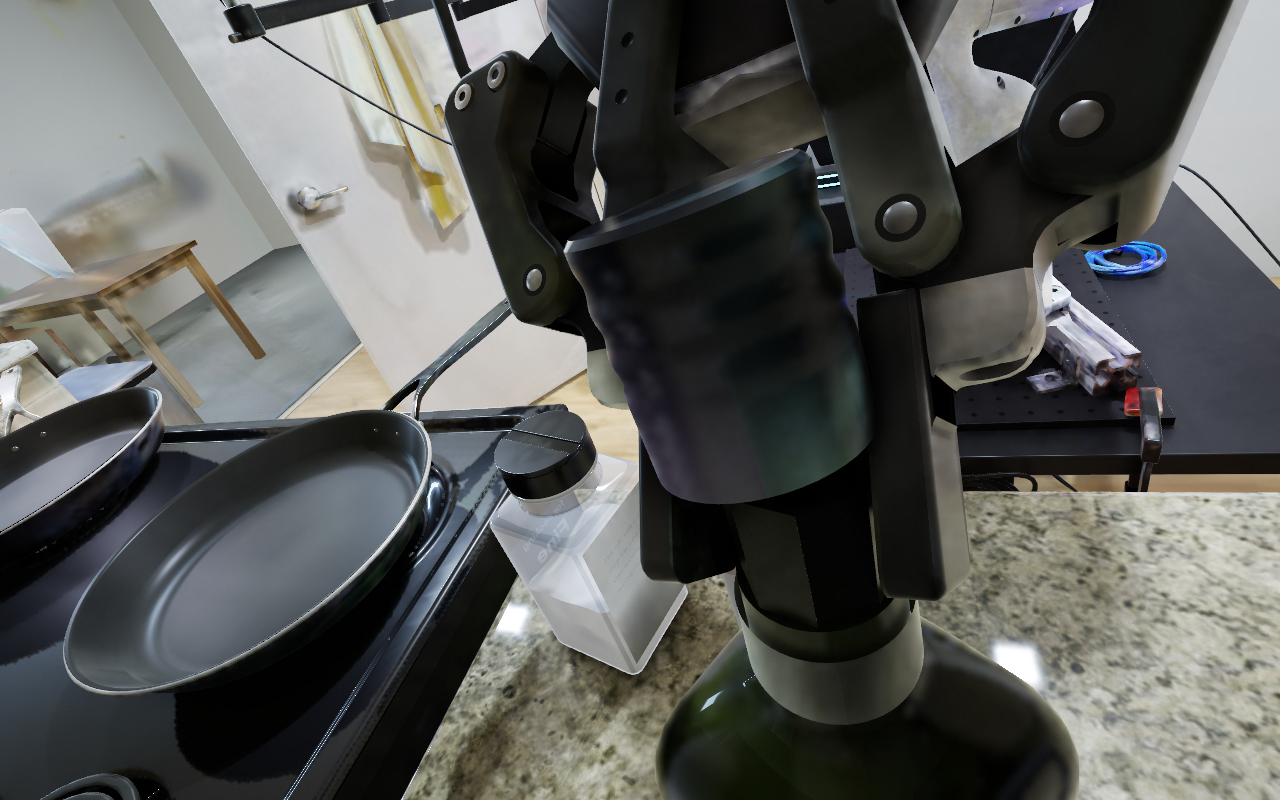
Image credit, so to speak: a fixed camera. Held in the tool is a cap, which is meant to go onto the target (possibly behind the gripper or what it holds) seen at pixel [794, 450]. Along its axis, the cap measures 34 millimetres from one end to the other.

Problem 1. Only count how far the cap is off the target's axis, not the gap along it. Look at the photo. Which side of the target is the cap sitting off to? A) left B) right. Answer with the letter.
A

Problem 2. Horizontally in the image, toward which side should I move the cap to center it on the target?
The right.

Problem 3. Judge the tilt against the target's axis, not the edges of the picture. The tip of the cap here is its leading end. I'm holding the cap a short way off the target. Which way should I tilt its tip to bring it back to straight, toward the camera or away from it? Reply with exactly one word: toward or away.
away

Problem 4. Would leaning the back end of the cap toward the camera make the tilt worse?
No

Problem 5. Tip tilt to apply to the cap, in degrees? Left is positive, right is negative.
+6°

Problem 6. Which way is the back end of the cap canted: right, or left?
It's canted left.

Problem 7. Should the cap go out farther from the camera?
Yes

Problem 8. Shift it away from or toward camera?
Away

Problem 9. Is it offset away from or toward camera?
Toward
